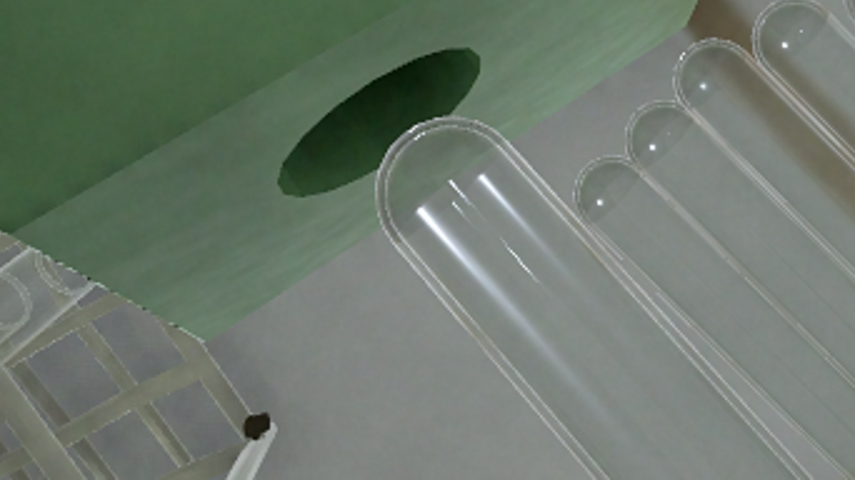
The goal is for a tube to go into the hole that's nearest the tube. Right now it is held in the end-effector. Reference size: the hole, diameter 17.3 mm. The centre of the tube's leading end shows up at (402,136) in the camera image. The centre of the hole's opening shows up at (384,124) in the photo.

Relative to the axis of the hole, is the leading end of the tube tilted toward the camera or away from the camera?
toward

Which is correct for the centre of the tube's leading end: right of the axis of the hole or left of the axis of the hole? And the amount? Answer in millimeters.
right, 0.6 mm

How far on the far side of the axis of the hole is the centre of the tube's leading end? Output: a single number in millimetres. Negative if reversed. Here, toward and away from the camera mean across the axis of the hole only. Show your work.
Leading end at (402,136), hole at (384,124)
Gap along the axis ≈ 0.8 mm
Pushed straight in, it lands at (396,128)
Its miss has a component of 10.5 px away from the camera
Scale that way ≈ 4.28 px/mm
Offset = 10.5 / 4.28 = 2.5 mm
Answer: 2.5

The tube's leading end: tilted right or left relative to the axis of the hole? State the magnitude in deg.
left, 7 deg

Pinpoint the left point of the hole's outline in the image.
(282,193)

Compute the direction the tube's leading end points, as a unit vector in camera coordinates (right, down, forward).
[-0.68, -0.72, 0.18]

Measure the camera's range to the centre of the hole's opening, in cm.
7.1 cm
